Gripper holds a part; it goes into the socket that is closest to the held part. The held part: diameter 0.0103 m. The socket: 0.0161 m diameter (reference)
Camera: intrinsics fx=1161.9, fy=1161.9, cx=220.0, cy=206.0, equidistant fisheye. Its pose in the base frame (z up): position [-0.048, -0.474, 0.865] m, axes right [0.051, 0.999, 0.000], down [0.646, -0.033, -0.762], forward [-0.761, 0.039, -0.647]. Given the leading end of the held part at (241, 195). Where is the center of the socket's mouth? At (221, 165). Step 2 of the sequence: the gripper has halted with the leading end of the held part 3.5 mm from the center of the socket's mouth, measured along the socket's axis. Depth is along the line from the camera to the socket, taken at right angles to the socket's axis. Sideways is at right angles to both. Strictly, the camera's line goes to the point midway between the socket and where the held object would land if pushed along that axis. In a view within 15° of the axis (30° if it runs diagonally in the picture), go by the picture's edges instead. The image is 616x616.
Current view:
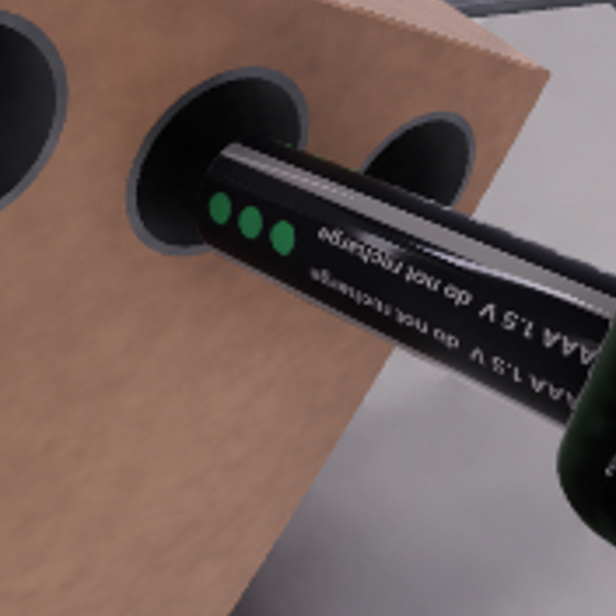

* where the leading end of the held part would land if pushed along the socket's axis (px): (216, 172)
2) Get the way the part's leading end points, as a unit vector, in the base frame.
[-0.77, -0.60, -0.23]
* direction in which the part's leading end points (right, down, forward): [-0.64, -0.30, 0.71]
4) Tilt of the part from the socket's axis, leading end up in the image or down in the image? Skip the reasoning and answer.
down
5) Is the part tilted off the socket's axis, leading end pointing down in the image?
yes
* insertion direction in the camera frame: [-0.56, -0.54, 0.63]
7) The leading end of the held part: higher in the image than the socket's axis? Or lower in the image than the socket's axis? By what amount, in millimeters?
0.7 mm lower
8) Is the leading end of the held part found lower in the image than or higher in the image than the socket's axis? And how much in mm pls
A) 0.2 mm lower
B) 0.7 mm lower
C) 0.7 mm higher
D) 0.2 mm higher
B
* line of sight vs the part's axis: 46°
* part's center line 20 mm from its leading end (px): (430, 280)
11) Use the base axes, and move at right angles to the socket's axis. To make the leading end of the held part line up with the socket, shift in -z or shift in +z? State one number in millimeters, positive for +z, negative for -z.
0.5
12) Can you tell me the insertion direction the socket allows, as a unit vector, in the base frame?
[-0.86, -0.51, 0.00]
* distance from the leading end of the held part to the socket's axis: 0.7 mm
